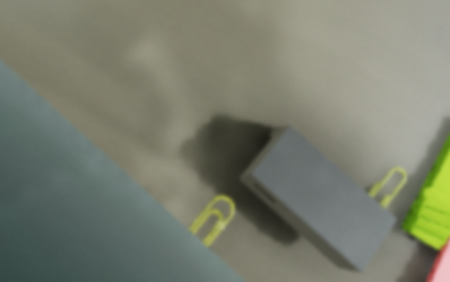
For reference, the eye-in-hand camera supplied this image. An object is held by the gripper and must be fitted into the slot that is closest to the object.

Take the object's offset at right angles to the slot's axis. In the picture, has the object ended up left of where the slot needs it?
Yes

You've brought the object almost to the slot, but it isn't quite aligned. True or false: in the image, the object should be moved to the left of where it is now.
False

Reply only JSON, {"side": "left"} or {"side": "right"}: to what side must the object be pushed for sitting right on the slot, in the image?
{"side": "right"}
